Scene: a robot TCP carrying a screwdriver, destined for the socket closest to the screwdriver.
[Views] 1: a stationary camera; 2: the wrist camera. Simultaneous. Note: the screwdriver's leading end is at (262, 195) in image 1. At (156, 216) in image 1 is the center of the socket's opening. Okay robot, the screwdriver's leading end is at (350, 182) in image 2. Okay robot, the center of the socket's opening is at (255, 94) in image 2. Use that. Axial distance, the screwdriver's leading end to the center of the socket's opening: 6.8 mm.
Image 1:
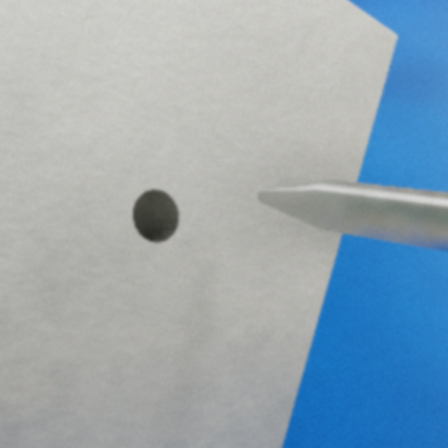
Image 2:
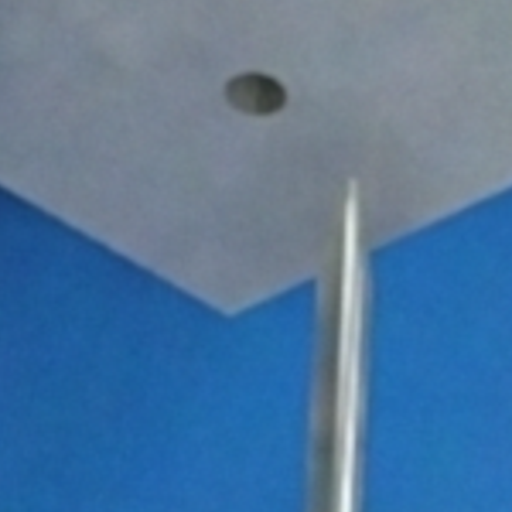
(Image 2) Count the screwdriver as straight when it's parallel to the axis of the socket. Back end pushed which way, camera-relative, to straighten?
Toward the camera.
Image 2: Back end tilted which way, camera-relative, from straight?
Away from the camera.
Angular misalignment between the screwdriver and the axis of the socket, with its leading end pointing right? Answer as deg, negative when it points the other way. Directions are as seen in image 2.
0
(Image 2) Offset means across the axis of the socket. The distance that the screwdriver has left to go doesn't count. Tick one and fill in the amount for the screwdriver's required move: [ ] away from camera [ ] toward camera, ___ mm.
Toward camera, 1.8 mm
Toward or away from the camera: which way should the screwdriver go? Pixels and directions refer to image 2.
Toward the camera
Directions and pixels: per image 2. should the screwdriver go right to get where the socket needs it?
no
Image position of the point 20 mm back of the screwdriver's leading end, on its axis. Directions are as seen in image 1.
(425, 218)
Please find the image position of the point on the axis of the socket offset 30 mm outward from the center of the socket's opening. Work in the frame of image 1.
(363, 181)
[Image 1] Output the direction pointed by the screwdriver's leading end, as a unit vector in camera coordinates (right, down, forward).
[-0.51, -0.16, 0.85]
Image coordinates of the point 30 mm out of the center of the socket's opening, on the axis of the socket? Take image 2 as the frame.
(235, 404)
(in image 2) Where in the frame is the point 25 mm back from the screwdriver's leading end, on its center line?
(333, 460)
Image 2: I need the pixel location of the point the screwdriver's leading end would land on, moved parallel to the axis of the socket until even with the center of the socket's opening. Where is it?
(353, 116)
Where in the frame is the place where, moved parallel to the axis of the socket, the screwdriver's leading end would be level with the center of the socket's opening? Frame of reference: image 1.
(224, 202)
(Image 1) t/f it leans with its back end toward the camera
false
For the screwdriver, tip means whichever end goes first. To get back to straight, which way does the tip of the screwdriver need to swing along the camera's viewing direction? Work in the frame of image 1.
Away from the camera
